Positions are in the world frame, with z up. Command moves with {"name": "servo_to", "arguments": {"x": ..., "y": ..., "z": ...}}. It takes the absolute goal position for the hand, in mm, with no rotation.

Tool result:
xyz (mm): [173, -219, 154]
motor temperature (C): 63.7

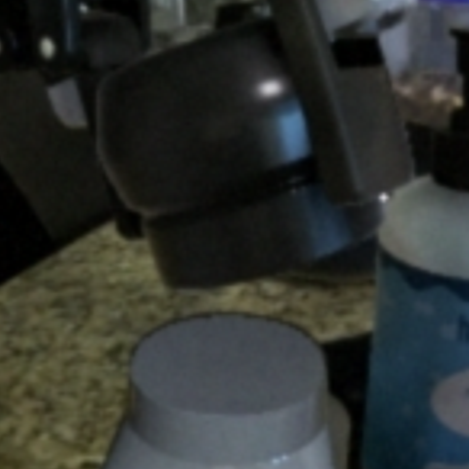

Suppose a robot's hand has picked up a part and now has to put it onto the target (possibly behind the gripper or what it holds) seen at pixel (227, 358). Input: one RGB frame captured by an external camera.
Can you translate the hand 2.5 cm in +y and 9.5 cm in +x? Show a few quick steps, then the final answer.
Now at [173, -219, 154]
Move by [95, 25, 0]
x: 173 + 95 = 268
y: -219 + 25 = -194
z: 154 + 0 = 154
Answer: {"name": "servo_to", "arguments": {"x": 268, "y": -194, "z": 154}}
